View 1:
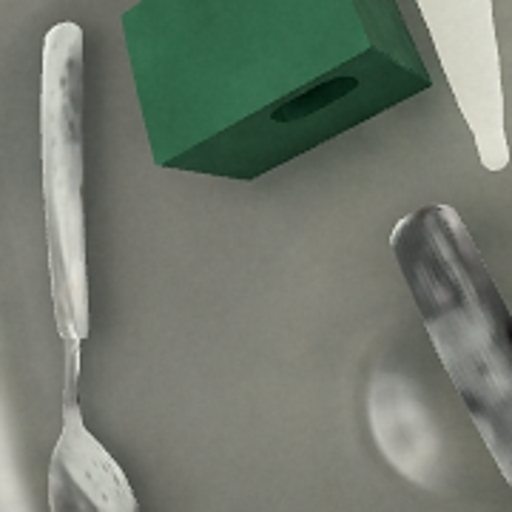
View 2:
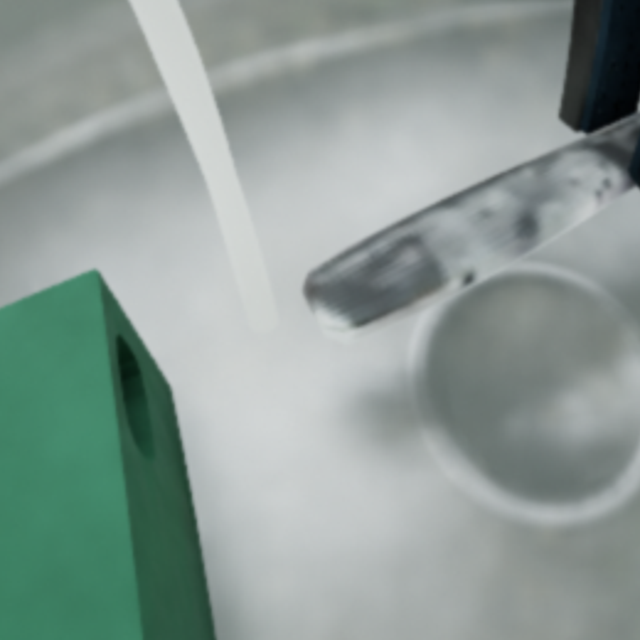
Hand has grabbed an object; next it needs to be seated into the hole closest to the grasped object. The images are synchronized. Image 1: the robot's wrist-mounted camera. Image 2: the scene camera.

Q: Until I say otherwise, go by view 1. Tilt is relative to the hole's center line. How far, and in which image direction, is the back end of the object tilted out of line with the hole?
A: 2° to the right

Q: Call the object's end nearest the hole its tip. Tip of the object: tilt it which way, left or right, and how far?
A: 2° to the right

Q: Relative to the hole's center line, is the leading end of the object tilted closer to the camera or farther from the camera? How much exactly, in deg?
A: farther, 7°

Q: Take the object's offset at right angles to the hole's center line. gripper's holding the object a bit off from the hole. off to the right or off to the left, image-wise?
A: to the right

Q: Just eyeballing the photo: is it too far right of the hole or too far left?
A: It's too far right.

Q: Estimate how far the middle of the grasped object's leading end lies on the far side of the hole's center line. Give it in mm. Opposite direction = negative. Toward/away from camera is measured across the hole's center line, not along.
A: 3

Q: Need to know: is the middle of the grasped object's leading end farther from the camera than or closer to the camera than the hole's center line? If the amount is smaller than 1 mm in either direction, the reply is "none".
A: farther
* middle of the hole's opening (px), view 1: (314,100)
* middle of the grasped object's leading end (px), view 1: (416,213)
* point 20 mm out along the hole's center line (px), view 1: (346,184)
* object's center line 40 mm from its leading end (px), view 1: (500,387)
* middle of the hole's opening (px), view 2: (135,396)
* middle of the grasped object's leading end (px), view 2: (313,312)
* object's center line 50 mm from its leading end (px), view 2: (542,197)
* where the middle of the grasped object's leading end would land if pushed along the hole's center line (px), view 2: (143,371)
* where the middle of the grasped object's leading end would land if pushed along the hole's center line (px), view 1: (364,86)

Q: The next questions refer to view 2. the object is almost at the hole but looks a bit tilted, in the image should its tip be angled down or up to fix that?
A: its tip should be angled up.
